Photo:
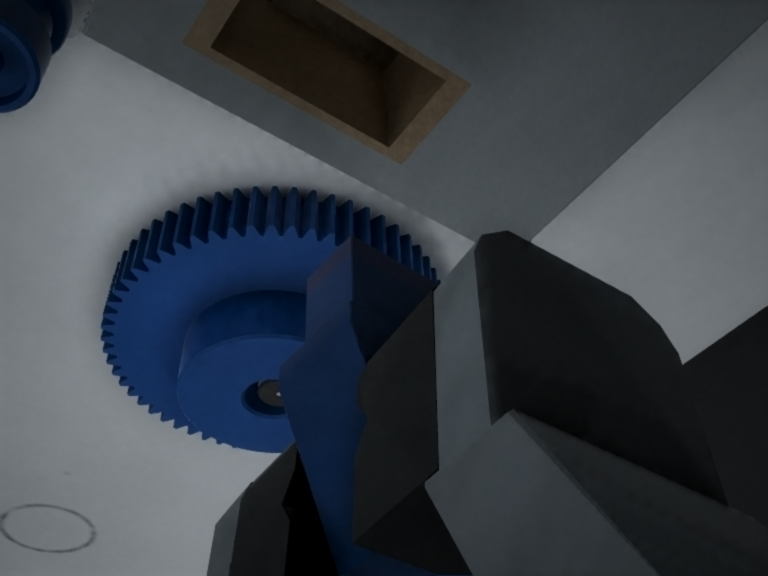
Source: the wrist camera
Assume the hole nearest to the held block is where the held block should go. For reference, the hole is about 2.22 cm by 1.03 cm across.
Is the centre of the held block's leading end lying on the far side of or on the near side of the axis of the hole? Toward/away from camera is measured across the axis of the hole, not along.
far side
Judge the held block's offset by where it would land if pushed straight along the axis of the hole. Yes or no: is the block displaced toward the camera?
No
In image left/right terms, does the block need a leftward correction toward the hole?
Yes
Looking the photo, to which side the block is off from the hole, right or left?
Right
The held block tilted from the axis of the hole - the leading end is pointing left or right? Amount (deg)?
0°
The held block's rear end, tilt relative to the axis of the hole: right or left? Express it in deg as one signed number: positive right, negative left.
0
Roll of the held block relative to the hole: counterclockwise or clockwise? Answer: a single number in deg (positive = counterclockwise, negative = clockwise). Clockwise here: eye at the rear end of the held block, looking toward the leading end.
-4
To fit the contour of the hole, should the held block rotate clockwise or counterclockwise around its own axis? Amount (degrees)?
4° counterclockwise
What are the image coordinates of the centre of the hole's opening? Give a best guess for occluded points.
(330, 64)
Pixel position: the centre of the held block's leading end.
(411, 302)
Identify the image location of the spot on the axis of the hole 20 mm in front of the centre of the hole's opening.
(327, 186)
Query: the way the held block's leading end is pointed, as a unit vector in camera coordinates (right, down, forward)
[-0.04, -0.70, 0.71]
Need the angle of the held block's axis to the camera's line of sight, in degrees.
45
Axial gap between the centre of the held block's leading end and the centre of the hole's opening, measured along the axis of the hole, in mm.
24.7 mm
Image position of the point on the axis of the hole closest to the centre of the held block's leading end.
(327, 221)
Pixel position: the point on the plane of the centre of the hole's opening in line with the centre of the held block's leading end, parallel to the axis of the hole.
(399, 143)
